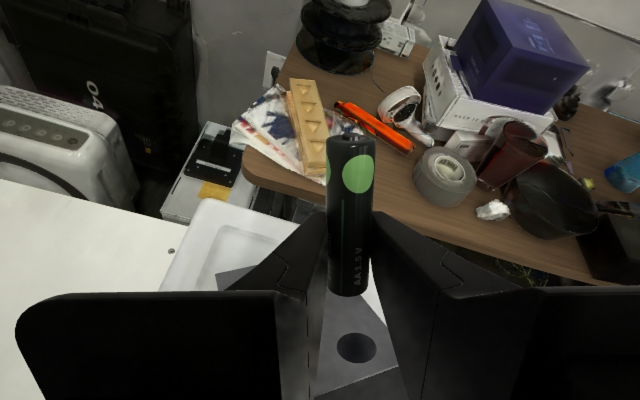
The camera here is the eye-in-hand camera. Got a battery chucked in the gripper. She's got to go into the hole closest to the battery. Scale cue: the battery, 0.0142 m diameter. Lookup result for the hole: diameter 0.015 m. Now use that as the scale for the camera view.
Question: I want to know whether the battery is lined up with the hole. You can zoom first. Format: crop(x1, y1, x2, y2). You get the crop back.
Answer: crop(190, 90, 500, 400)
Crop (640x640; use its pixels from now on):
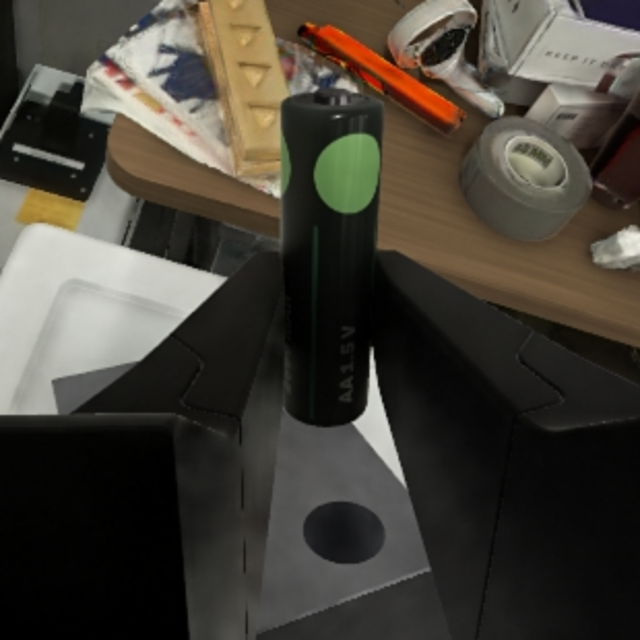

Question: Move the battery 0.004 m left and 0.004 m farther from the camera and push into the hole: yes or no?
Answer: No. That move goes the wrong way. Move the battery 0.004 m right and 0.004 m farther from the camera. Then slide it straight in.
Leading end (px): [323, 402]
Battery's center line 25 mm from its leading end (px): [327, 262]
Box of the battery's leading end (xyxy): [280, 377, 367, 430]
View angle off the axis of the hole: 45 degrees
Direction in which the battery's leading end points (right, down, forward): [0.01, 0.93, 0.37]

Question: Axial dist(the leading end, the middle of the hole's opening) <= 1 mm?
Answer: No
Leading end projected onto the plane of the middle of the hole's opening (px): [320, 544]
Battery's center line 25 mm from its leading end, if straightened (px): [326, 262]
